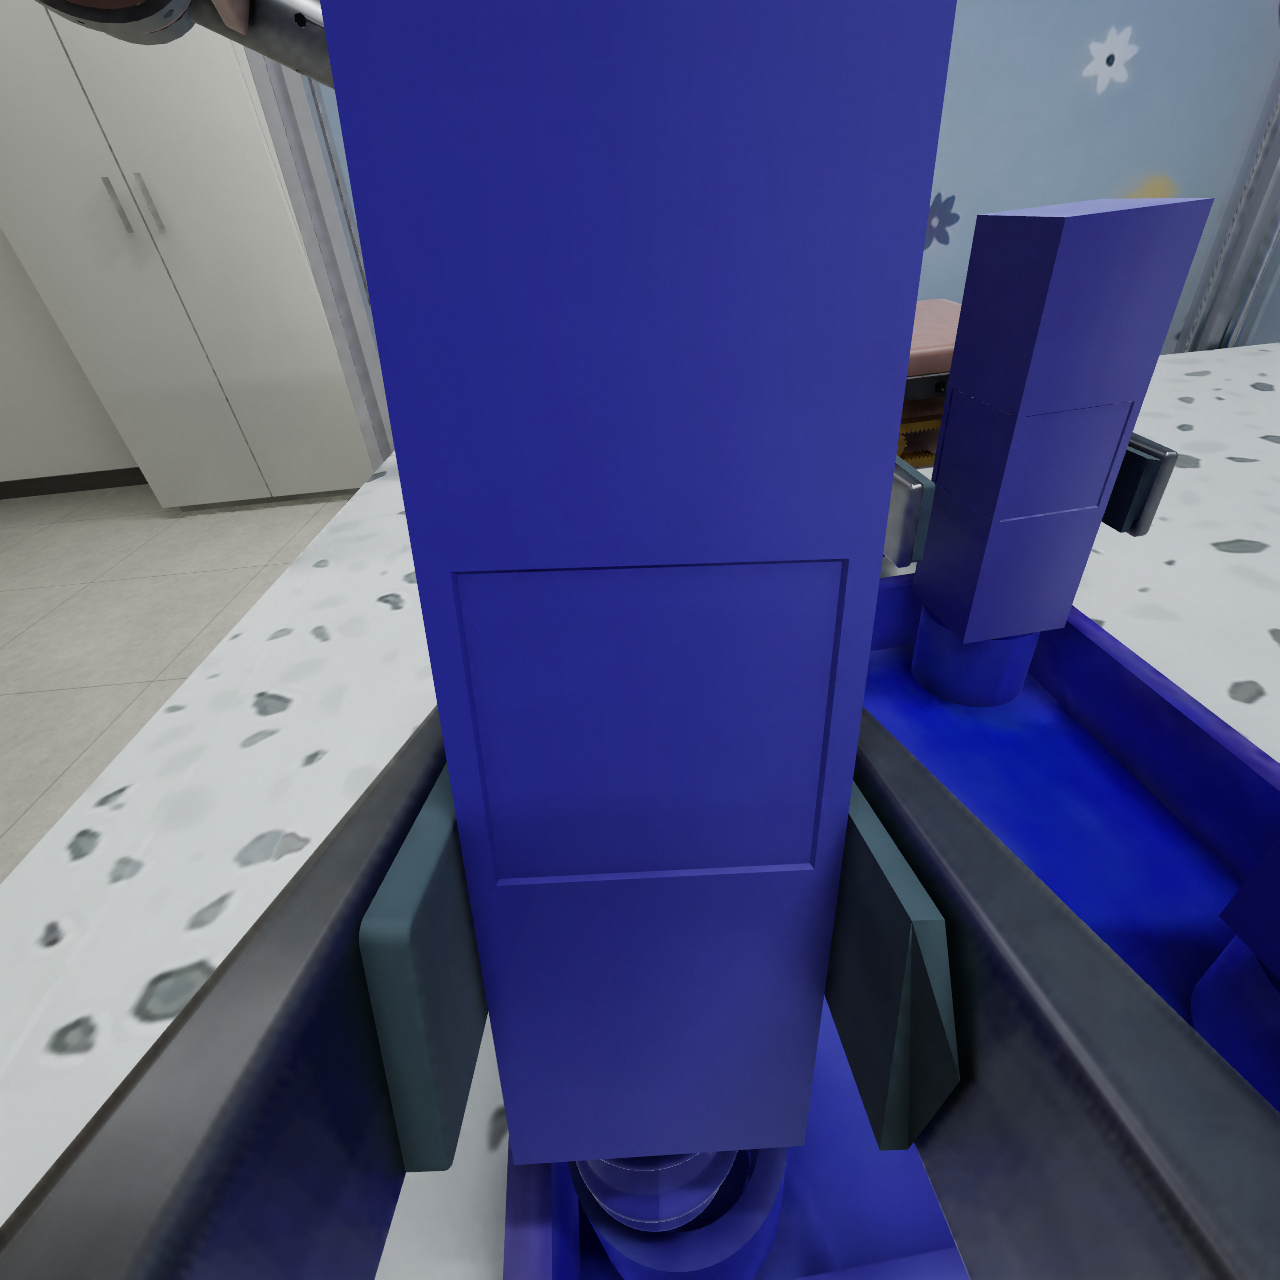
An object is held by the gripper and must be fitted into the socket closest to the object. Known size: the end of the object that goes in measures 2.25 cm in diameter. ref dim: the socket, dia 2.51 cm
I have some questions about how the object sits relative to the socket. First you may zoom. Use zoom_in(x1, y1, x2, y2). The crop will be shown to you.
zoom_in(360, 580, 1060, 1280)
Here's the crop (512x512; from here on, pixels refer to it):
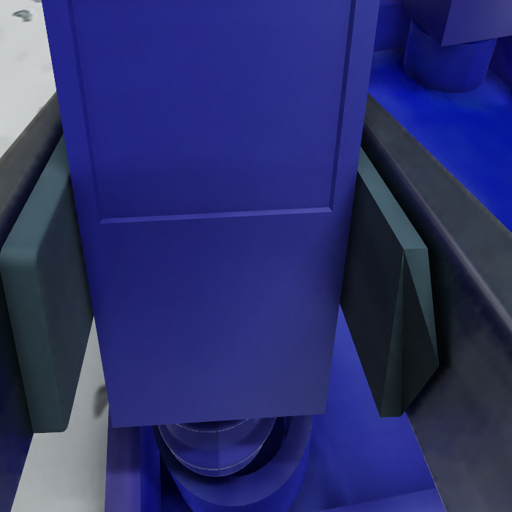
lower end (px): [214, 411]
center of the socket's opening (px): [230, 394]
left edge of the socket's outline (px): [169, 413]
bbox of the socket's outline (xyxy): [168, 327, 292, 476]
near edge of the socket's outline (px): [248, 475]
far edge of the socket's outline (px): [215, 329]
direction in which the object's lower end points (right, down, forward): [0.02, 0.92, 0.39]
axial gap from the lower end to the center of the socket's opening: 4.2 mm
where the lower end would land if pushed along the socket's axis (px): [216, 419]
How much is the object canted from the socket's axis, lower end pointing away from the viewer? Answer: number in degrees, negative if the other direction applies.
-11
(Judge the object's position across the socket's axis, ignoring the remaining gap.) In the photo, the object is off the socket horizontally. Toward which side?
The left side
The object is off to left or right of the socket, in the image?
Left
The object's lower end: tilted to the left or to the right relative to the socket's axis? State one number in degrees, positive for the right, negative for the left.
-7
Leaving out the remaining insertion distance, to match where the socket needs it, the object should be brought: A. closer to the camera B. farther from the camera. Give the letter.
B
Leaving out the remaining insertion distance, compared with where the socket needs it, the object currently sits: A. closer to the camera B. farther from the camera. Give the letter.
A
